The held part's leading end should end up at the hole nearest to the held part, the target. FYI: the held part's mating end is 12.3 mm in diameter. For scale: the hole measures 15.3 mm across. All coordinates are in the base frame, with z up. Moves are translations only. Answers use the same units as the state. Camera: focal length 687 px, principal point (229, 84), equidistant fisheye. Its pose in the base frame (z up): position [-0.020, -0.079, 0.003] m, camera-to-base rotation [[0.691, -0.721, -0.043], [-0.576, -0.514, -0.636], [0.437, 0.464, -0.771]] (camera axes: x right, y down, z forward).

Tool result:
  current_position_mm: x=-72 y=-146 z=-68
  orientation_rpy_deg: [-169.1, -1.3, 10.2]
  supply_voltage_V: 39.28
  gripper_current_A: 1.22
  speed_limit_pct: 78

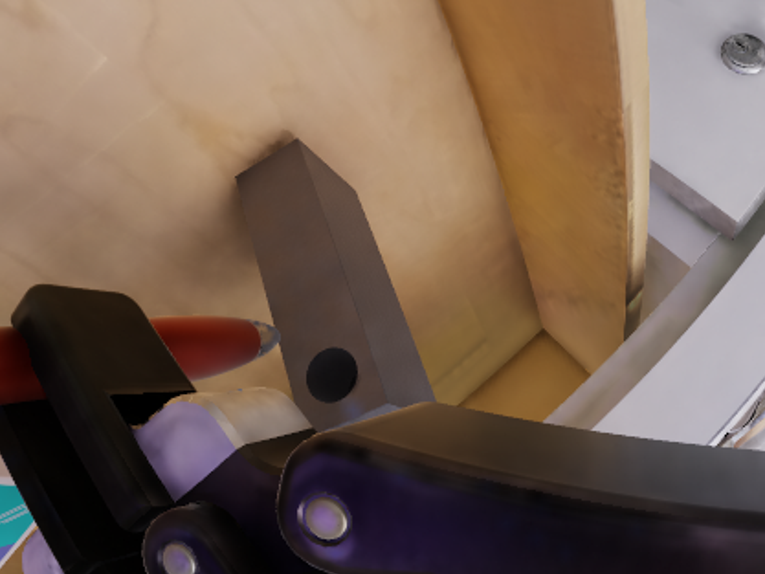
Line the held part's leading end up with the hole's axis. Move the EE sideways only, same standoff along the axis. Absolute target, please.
x=-74 y=-146 z=-64
